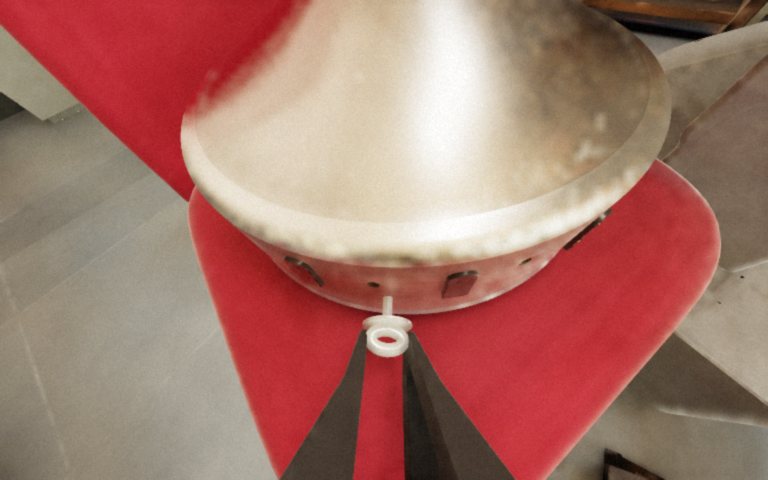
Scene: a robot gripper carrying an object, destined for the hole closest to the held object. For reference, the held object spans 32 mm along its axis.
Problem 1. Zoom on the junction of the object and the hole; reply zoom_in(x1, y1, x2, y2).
zoom_in(320, 260, 430, 370)
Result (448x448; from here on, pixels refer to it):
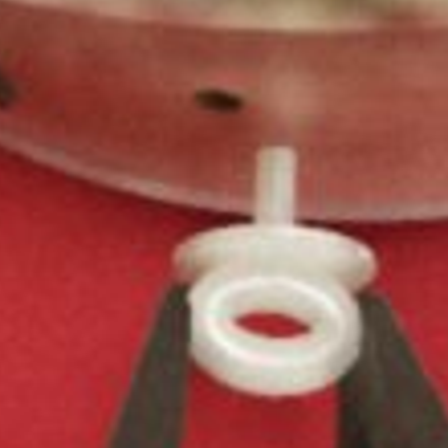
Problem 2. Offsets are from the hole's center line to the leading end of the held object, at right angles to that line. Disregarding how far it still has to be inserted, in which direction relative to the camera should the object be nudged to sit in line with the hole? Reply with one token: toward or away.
toward
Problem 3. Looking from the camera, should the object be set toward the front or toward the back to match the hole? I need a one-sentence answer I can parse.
It should be set toward the front.
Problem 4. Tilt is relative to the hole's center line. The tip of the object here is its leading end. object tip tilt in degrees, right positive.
-5
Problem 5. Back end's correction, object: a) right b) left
b
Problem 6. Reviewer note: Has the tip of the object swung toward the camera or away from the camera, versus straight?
The tip has swung 9° away from the camera.
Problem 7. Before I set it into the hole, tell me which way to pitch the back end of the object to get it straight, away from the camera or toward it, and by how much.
Away from the camera by 9°
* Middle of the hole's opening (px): [218, 102]
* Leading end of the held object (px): [275, 154]
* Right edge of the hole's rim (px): [241, 105]
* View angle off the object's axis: 66 degrees
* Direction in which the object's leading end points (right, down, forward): [0.03, -0.79, 0.61]
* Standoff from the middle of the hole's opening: 3.5 mm
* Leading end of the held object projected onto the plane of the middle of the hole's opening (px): [278, 130]
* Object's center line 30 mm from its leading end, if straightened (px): [246, 383]
